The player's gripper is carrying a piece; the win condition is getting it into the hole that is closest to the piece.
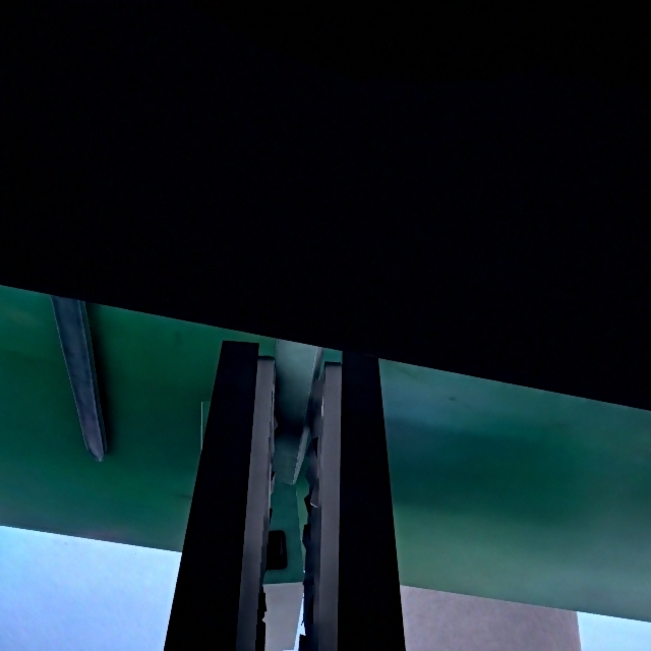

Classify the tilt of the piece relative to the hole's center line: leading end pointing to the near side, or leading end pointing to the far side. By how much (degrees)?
Far side, 4.1°

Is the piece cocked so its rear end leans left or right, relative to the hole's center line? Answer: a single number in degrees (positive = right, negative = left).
1.3

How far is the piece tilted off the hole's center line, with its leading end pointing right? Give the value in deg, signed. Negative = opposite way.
-1.3

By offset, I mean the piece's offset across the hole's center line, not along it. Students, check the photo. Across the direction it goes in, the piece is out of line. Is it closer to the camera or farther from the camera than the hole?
Closer

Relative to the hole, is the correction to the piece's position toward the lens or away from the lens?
Away from the lens

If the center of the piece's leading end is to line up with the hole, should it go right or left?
Left

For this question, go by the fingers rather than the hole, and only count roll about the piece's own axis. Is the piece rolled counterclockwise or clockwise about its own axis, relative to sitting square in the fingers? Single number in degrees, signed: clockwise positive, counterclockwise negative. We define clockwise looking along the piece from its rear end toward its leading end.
15.5

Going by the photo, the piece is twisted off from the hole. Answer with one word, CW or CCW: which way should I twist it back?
CCW

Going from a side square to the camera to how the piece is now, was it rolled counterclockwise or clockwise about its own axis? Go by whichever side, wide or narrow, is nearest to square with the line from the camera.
Clockwise
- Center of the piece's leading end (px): (283, 466)
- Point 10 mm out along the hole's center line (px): (268, 521)
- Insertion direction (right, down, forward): [-0.10, 0.70, 0.71]
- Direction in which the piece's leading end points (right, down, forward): [-0.12, 0.64, 0.76]
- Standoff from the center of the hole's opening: 27.7 mm
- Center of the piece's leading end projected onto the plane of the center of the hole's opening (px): (274, 553)
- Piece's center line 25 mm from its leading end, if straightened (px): (294, 356)
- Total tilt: 4.3°
